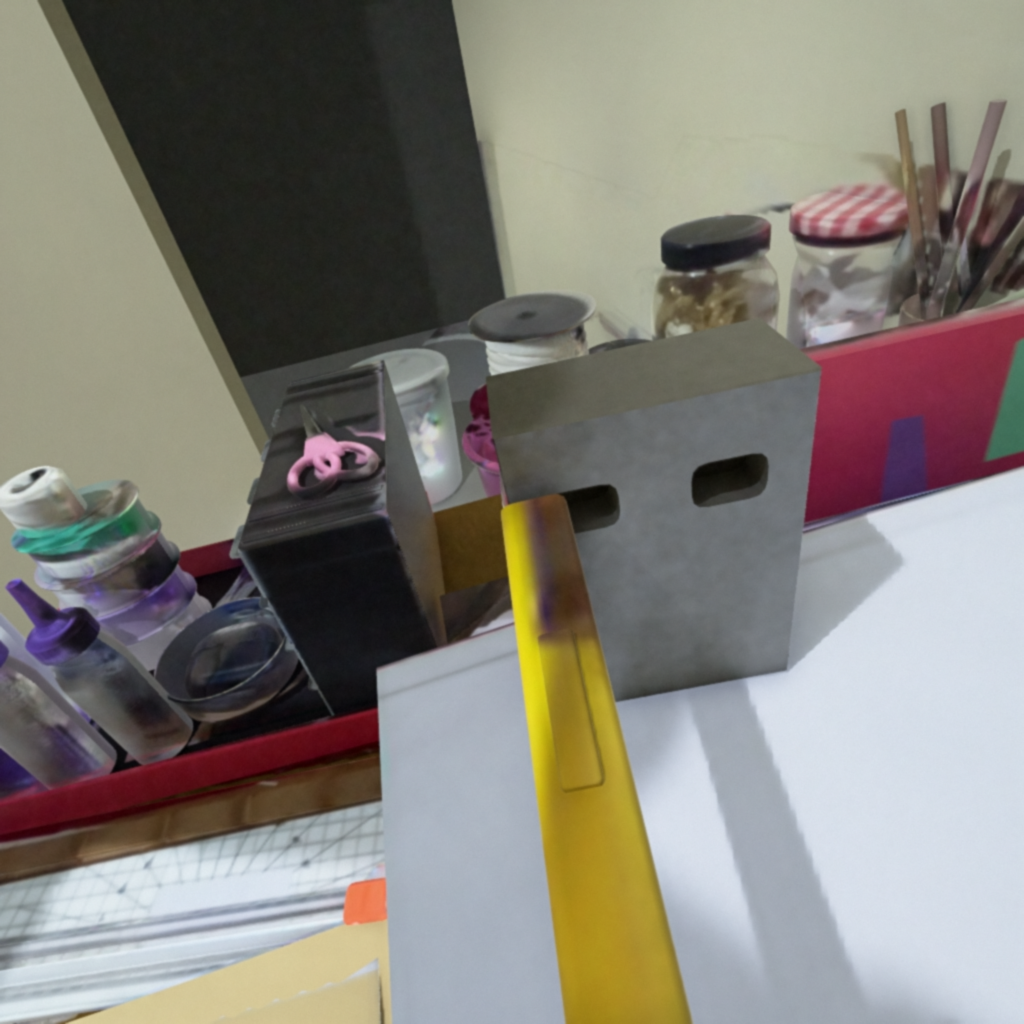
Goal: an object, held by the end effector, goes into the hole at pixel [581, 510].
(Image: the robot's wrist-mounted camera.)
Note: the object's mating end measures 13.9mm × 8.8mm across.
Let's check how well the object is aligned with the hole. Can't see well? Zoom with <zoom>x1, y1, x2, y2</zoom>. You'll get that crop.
<zoom>360, 370, 680, 690</zoom>
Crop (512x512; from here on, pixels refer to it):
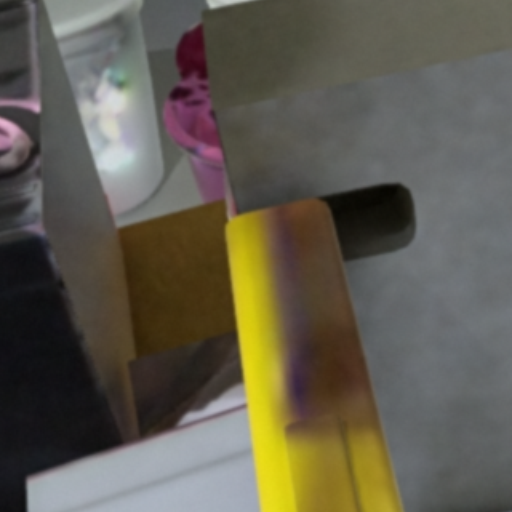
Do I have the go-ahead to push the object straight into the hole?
No. Tilt the object's rear end 8 degrees towards the camera, pivoting on its leading end. Turn it 3 degrees clockwise, as seen from its rear end. Shift the object 0.0100 m right and 0.0089 m away from the camera. Then push it straight in.
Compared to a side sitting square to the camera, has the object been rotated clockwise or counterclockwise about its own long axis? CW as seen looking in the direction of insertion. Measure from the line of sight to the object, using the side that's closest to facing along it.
Counterclockwise
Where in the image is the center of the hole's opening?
x=355, y=225
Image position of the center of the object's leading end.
x=278, y=220
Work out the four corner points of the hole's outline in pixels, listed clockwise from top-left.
x=288, y=203, x=411, y=177, x=418, y=246, x=302, y=270
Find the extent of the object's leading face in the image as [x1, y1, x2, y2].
[228, 191, 327, 247]
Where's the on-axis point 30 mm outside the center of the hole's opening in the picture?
x=398, y=374
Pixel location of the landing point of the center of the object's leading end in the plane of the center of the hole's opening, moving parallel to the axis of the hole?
x=272, y=191
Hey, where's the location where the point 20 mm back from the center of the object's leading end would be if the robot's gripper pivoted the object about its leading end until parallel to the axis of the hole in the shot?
x=296, y=320
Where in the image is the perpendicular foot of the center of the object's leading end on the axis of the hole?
x=363, y=254
